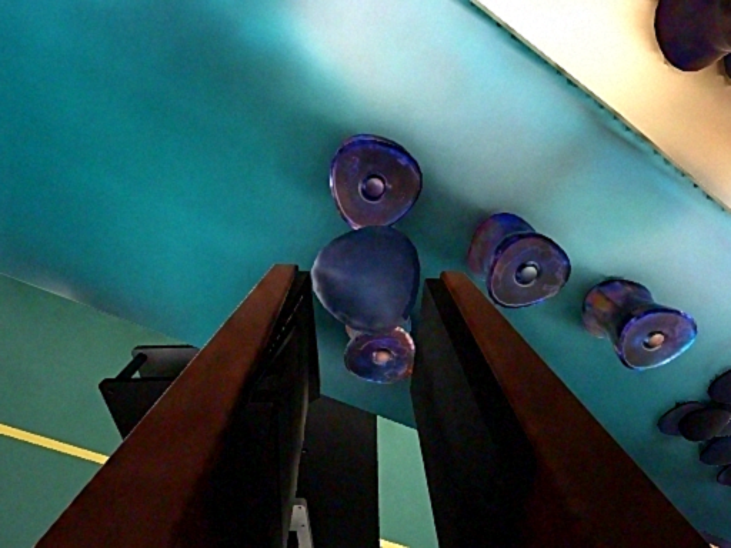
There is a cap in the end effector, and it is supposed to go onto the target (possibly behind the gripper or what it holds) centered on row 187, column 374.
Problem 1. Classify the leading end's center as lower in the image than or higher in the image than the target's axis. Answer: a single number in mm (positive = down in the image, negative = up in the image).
11
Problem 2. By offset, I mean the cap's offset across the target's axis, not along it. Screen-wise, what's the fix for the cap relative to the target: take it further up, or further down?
Take it further up on the screen.
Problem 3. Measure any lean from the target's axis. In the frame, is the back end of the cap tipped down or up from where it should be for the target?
up
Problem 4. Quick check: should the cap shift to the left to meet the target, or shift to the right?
It should shift to the right.
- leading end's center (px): (368, 278)
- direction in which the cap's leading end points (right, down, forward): [-0.04, 0.00, 1.00]
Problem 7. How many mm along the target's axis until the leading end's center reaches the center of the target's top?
Unclear when looking along the axis: probably 26 to 37 mm. A look from the side would settle it.
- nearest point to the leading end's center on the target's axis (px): (378, 219)
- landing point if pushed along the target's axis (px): (367, 231)
